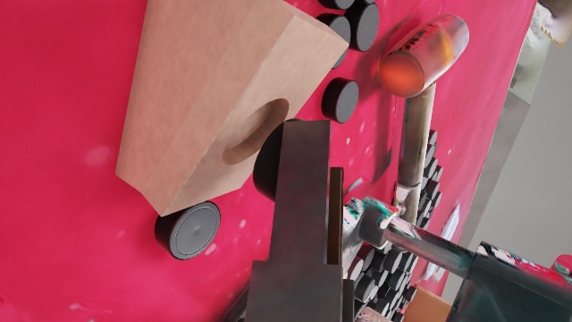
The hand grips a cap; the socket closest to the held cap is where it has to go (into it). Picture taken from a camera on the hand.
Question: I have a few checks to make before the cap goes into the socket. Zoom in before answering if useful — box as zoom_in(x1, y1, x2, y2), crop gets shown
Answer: zoom_in(180, 70, 340, 230)
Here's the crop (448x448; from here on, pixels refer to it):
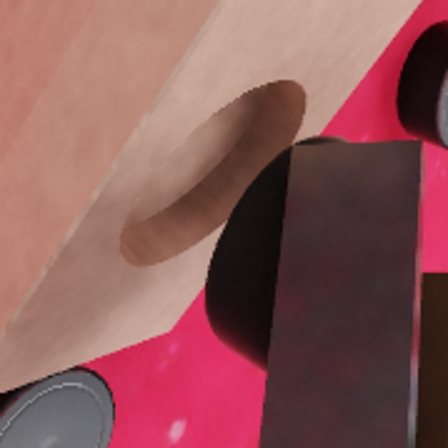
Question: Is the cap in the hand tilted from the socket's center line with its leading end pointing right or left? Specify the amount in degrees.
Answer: 14° left
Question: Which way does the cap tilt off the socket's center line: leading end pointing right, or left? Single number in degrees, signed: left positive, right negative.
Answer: 14
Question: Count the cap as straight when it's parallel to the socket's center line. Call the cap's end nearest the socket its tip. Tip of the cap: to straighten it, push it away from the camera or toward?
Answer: Toward
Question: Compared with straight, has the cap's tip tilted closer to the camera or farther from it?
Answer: Farther from the camera.
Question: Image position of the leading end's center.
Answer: [279, 239]
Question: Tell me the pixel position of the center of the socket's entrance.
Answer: [216, 177]
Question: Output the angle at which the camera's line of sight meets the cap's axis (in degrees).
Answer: 64
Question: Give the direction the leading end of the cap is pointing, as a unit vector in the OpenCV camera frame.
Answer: [-0.79, -0.45, 0.42]
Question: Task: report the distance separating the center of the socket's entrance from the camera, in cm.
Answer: 14.9 cm
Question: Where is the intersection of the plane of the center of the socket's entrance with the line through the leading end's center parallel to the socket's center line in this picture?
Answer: [216, 176]
